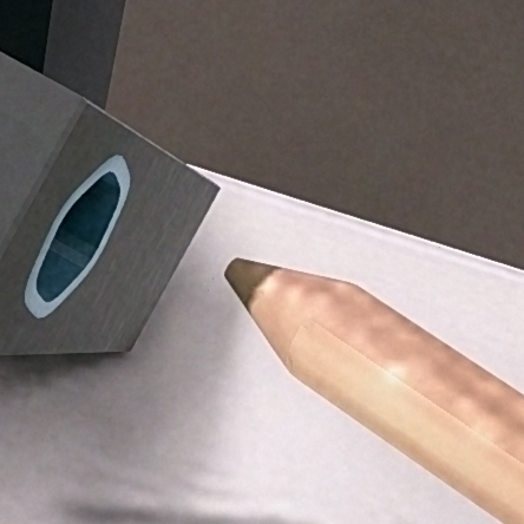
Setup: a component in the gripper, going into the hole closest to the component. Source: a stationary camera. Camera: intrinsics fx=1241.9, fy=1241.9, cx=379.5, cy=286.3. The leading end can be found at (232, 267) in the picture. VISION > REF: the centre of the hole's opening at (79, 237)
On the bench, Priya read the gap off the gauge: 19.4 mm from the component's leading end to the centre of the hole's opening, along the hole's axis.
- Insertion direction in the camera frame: [-0.87, -0.48, 0.08]
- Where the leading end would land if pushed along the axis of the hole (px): (78, 182)
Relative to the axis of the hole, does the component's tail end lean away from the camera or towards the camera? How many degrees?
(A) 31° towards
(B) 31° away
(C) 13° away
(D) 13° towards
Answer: D
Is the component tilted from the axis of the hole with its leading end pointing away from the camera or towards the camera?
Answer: Away
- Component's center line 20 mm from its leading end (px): (380, 368)
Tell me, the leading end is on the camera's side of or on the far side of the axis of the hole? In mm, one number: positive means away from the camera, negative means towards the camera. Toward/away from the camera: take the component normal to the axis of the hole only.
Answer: -10.2
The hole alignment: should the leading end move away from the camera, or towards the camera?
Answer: Away
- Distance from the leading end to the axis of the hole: 11.5 mm
